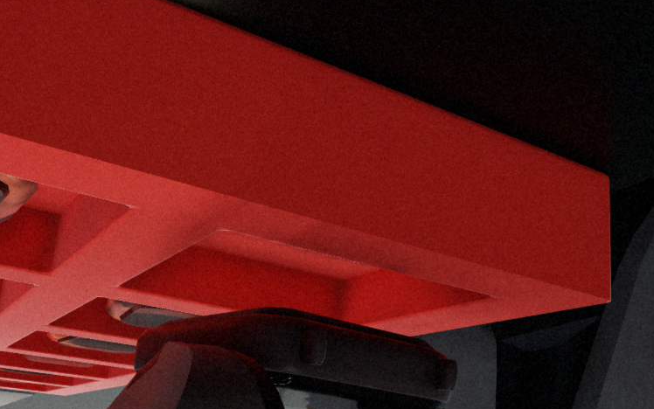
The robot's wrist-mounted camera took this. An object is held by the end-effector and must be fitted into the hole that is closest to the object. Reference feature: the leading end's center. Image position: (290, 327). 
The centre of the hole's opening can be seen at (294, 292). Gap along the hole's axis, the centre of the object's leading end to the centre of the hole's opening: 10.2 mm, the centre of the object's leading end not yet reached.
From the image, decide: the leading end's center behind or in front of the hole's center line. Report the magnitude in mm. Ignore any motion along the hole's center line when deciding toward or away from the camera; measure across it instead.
22 mm in front

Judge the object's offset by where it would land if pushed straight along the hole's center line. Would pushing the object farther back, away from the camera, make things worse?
No

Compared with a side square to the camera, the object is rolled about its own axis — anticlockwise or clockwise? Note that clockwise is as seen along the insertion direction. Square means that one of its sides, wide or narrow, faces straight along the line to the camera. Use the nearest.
Clockwise

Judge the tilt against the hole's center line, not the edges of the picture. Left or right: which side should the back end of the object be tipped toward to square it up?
Right

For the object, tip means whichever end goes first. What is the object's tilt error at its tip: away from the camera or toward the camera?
The tip is off by 2° toward the camera.
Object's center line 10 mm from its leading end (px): (282, 393)
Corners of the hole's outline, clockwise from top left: (107, 286), (224, 230), (503, 299), (338, 330)
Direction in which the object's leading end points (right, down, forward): [0.12, -0.97, 0.23]
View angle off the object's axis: 82°
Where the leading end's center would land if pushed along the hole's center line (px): (297, 262)
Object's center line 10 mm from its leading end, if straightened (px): (284, 393)
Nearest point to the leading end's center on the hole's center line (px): (289, 348)
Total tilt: 3°
